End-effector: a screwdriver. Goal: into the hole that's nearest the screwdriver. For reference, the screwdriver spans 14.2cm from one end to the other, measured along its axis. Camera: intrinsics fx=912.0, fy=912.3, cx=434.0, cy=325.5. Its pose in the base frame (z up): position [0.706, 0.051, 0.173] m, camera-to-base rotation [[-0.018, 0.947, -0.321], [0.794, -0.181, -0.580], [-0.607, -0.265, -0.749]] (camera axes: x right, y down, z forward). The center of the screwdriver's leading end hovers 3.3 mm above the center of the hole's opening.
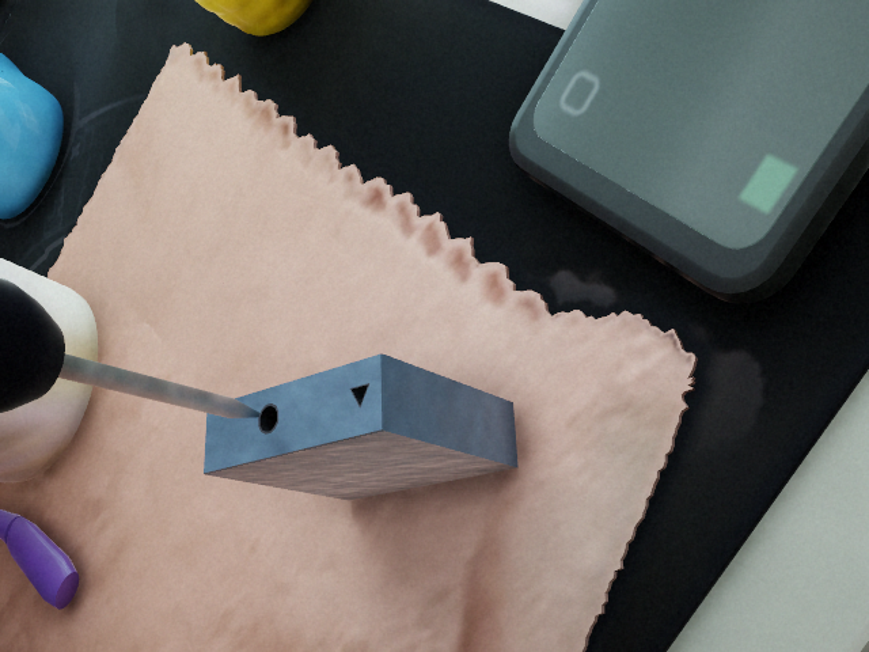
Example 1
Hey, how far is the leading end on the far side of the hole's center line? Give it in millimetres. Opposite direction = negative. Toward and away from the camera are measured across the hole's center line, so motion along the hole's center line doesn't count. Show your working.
Leading end at (257, 414), hole at (268, 418)
Gap along the axis ≈ 3.3 mm
Pushed straight in, it lands at (269, 417)
Its miss has a component of 0.9 px toward the camera
Scale that way ≈ 3.22 px/mm
Offset = 0.9 / 3.22 = 0.3 mm
So: -0.3

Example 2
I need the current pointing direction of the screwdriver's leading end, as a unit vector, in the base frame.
[-0.05, -0.12, -0.99]

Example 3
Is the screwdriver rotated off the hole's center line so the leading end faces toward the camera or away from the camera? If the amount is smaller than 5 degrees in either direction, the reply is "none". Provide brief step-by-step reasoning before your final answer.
If it were straight, the screwdriver would be seen about 50° from end-on
It's seen about 43° from end-on
Its tail end leans 50 - 43 = 7° toward the camera, so its leading end points away from the camera
So: away

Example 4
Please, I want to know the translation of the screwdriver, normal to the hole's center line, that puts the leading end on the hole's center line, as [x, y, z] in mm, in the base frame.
[0.2, -0.3, 0.0]

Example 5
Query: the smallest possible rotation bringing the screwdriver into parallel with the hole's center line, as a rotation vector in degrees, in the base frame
[7, -3, 0]

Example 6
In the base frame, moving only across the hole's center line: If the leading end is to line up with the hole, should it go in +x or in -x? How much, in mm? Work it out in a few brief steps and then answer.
Move down in the image ≈ 0.3 mm, along [0.96, -0.29, 0.00]
Move away from the camera ≈ 0.3 mm, along [-0.29, -0.96, 0.00]
x: 0.3 × 0.96 + 0.3 × -0.29 = 0.2 mm
So: +x, 0.2 mm
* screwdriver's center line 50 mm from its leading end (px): (43, 365)
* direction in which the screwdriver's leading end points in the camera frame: [0.51, 0.23, 0.83]
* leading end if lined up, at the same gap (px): (256, 415)
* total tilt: 8 degrees
